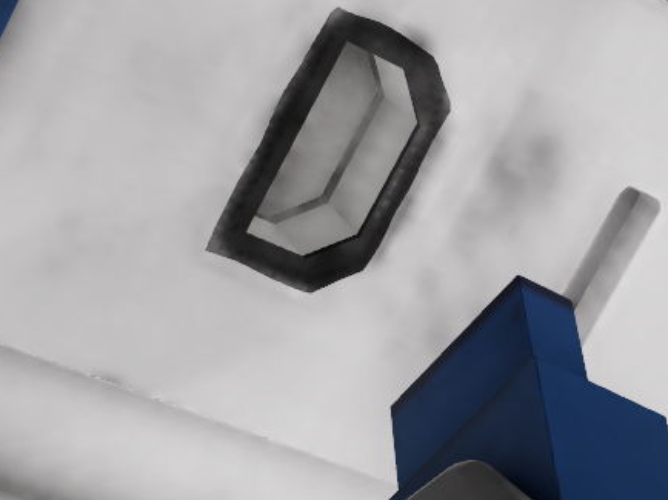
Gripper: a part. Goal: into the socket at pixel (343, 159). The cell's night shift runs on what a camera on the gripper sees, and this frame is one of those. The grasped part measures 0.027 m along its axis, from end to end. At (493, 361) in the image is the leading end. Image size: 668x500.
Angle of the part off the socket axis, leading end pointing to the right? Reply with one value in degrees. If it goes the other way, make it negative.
+16
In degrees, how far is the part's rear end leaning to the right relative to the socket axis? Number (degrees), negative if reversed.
-16
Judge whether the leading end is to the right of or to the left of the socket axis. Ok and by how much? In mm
right, 4.6 mm
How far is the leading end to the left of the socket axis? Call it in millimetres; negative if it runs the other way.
-4.6
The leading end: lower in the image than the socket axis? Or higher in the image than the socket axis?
lower
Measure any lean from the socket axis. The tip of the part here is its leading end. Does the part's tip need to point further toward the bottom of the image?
Yes
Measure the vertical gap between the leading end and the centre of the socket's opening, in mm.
21.1 mm
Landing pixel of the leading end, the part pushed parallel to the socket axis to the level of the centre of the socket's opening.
(395, 262)
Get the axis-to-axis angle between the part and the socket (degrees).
25°
